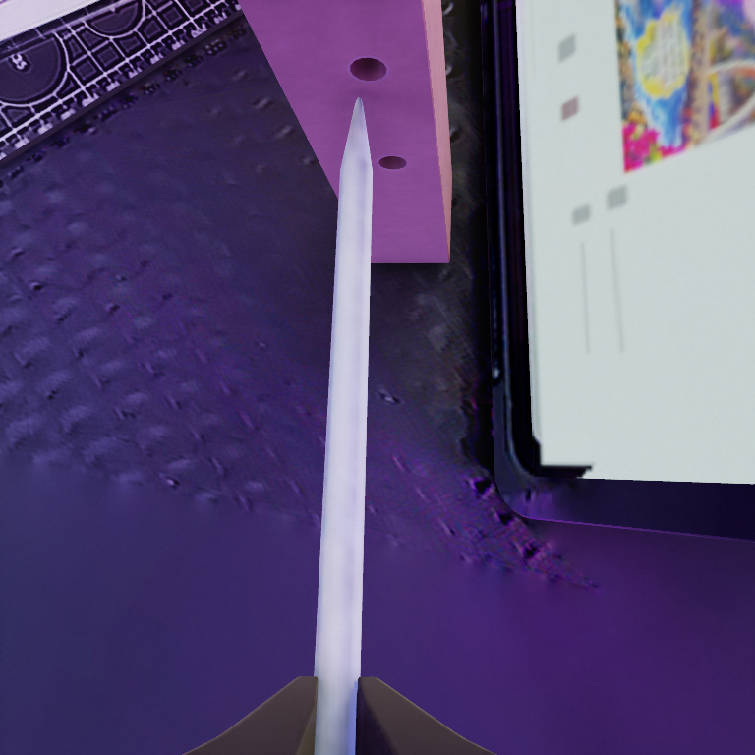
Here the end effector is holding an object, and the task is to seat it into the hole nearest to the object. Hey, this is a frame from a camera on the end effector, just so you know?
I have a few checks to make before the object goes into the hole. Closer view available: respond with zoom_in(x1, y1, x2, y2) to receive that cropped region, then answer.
zoom_in(260, 20, 510, 270)
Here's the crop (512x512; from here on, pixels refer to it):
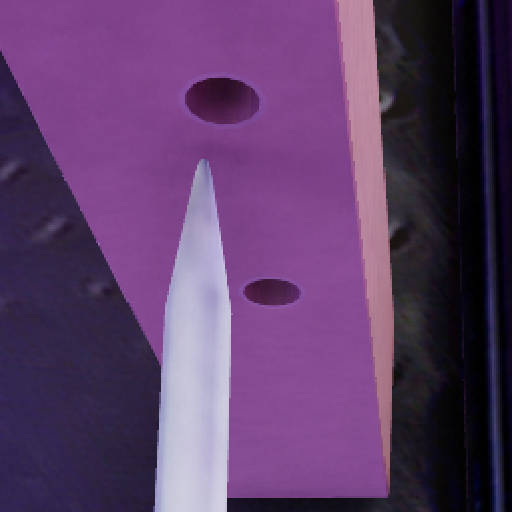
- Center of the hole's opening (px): [222, 102]
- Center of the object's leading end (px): [203, 162]
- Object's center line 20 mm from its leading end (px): [197, 324]
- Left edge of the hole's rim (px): [184, 99]
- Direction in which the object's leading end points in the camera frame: [0.02, -0.93, 0.38]
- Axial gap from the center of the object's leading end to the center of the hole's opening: 2 mm
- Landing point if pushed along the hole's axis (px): [204, 144]
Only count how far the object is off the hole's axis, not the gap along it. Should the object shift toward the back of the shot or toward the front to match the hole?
Toward the front
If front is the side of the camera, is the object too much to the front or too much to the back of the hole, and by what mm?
Too much to the back, 7 mm.
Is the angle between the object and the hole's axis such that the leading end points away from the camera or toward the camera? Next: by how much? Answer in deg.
15° away
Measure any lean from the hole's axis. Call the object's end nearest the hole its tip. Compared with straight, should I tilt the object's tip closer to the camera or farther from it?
Closer to the camera.
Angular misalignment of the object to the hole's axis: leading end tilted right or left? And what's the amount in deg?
1° left
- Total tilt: 15°
